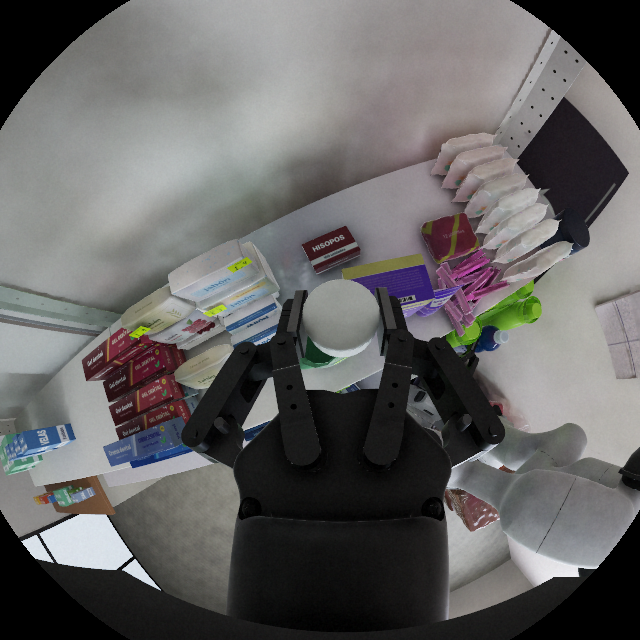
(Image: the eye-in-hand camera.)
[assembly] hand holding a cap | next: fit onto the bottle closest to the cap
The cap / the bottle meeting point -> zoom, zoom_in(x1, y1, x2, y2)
zoom_in(250, 250, 420, 420)
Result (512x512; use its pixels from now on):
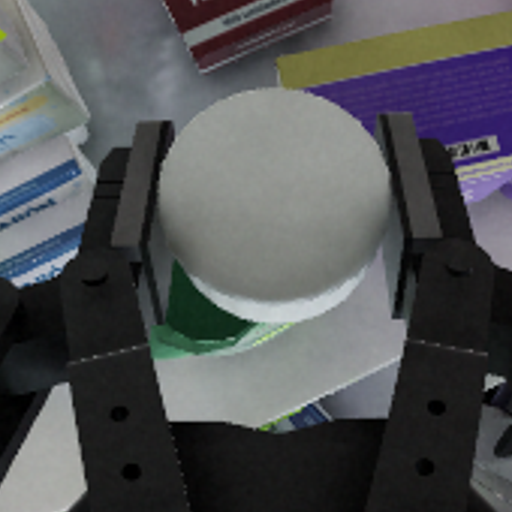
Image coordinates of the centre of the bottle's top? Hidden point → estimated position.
(199, 281)
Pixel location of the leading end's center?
(276, 229)
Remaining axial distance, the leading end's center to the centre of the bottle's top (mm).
Can't tell exactly when looking along the axis: probably 12 to 32 mm. A look from the side would help.
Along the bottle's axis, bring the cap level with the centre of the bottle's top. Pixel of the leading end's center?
(277, 240)
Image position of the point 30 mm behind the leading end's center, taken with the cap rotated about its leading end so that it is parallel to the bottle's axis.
(274, 212)
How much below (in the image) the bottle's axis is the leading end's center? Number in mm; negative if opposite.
-10.2
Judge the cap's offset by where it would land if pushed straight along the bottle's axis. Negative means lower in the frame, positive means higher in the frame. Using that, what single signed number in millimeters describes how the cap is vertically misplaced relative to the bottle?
+10.2 mm
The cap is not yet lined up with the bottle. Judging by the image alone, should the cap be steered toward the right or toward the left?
Toward the left
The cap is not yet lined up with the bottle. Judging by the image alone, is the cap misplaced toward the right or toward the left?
Toward the right
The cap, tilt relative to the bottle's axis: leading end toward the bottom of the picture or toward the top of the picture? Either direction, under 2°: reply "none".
Down
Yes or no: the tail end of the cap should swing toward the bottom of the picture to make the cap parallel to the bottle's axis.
Yes
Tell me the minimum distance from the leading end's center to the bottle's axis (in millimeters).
22.4 mm
